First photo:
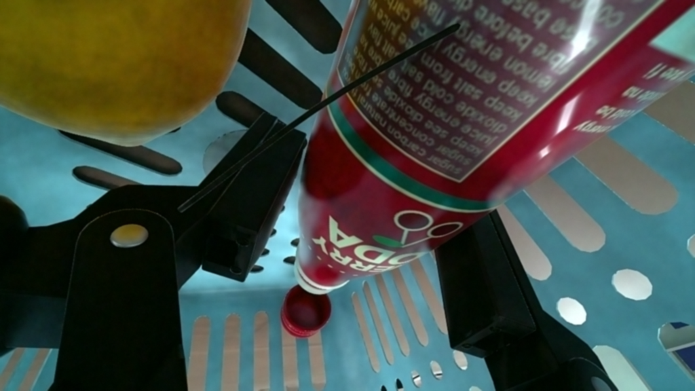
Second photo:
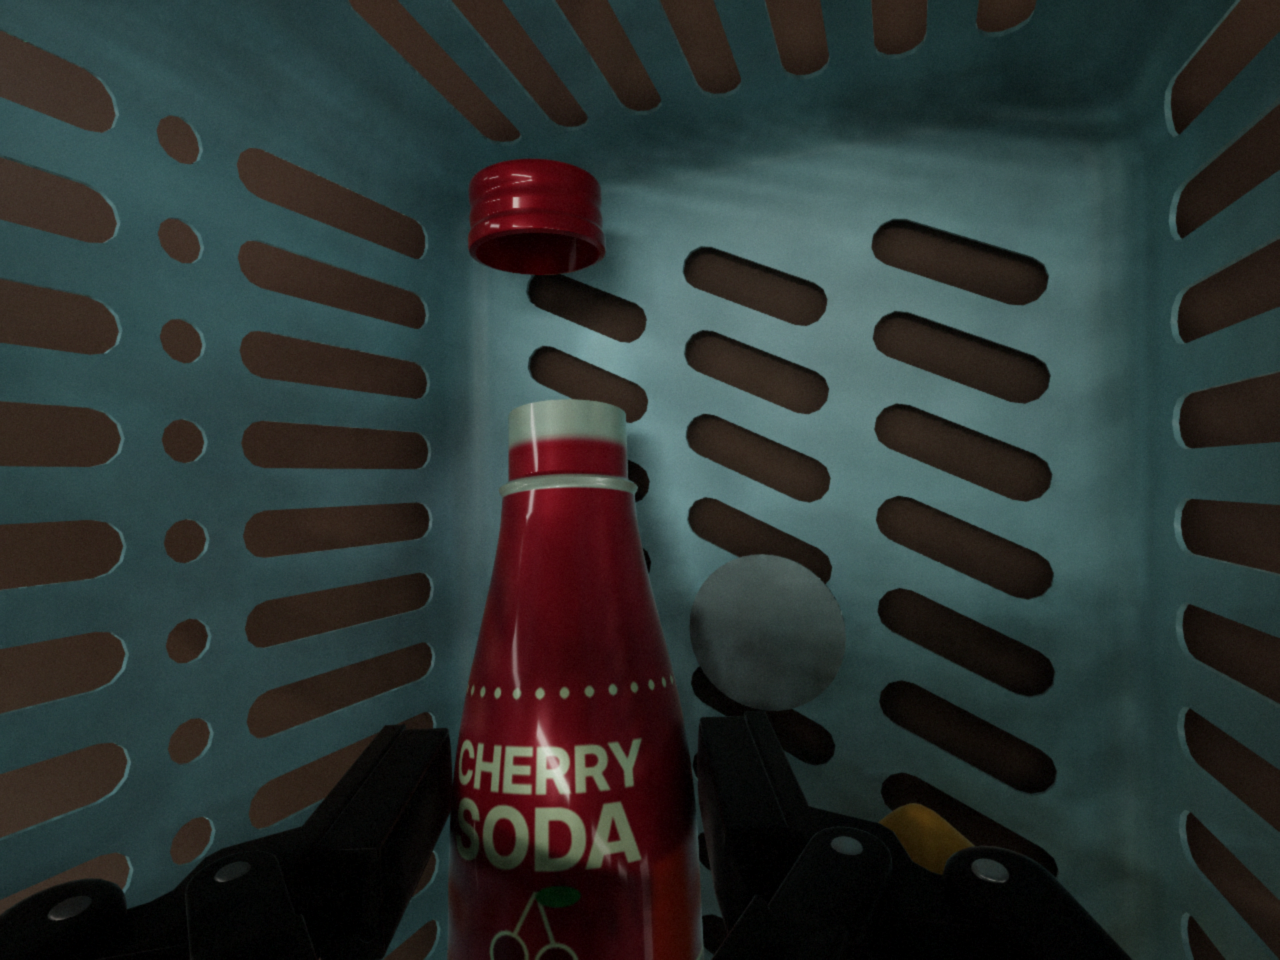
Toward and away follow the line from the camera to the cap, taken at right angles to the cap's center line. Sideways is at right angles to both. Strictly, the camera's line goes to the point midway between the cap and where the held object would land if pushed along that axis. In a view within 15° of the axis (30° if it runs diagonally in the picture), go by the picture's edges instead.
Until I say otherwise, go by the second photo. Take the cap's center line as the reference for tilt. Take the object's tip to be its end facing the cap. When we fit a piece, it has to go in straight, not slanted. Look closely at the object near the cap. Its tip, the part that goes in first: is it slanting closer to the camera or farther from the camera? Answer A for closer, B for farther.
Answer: B
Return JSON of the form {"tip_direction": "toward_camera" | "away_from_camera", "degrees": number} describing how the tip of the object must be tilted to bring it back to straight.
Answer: {"tip_direction": "toward_camera", "degrees": 10}
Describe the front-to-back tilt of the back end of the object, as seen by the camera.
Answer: Leaning toward the camera
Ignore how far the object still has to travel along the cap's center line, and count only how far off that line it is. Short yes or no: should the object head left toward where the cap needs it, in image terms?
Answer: Yes
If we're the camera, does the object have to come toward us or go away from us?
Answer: toward us
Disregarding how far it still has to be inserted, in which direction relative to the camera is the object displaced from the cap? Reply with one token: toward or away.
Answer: away
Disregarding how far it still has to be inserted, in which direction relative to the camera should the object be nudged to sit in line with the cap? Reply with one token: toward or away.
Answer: toward
